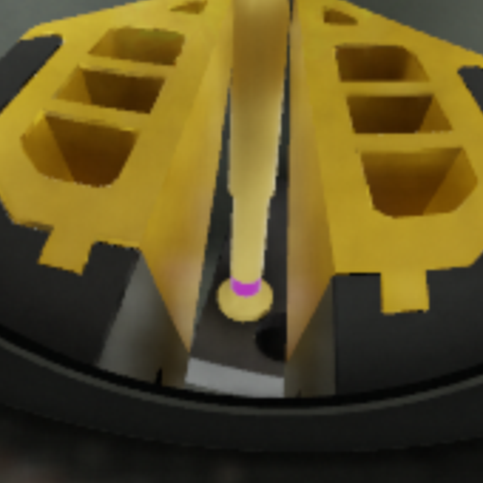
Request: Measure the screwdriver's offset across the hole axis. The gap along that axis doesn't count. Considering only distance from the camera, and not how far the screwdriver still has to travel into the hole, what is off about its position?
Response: It is too far from the camera
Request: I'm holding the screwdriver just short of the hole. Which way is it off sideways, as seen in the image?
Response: Left.
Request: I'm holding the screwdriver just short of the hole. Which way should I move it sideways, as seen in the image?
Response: Right.
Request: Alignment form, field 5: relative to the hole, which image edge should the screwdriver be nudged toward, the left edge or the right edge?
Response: Right edge
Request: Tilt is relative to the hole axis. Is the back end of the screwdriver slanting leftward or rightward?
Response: It slants leftward.
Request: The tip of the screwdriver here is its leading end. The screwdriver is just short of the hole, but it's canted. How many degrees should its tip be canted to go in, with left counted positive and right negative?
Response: +7°
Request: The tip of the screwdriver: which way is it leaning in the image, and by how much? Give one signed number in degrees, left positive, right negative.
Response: -7°
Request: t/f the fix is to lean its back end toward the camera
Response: true
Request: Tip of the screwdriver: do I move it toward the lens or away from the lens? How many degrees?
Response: Away from the lens, 9°
